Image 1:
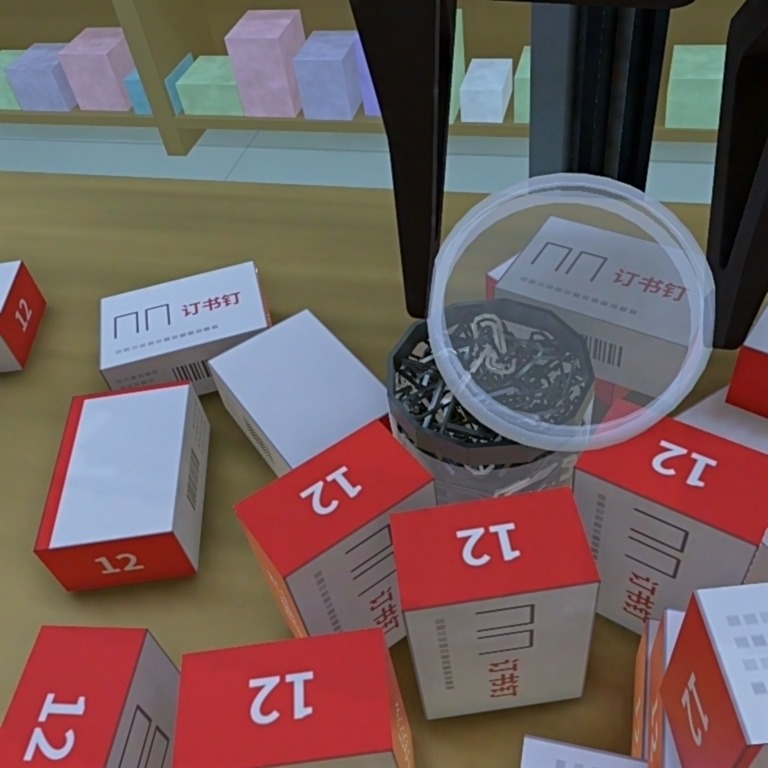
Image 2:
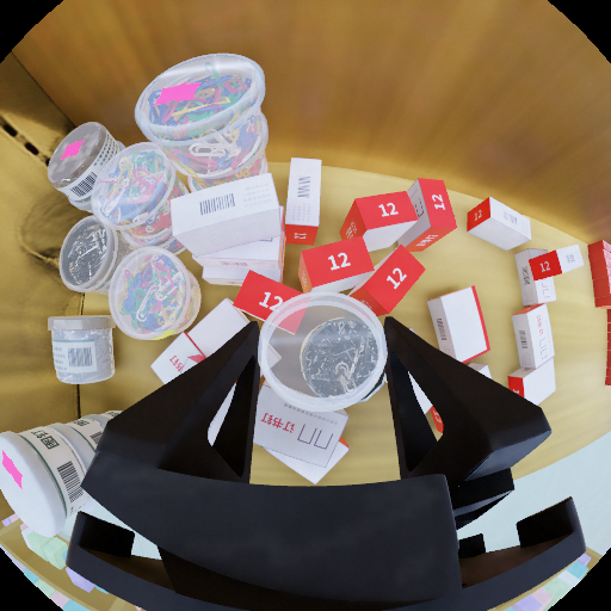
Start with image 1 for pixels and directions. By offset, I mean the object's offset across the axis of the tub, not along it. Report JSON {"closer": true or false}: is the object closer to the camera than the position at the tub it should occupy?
{"closer": true}
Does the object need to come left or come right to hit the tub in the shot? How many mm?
Left, 16.4 mm
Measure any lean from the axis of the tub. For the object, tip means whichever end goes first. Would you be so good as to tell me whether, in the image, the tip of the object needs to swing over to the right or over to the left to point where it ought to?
It needs to swing 4.2° over to the right.
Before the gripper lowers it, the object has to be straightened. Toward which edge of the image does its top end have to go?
Left
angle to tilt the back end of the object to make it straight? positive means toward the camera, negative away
-29.7°
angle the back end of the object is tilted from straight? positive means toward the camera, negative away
+29.7°
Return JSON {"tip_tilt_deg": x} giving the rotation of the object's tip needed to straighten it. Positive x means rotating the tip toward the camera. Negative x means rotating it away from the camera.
{"tip_tilt_deg": 29.7}
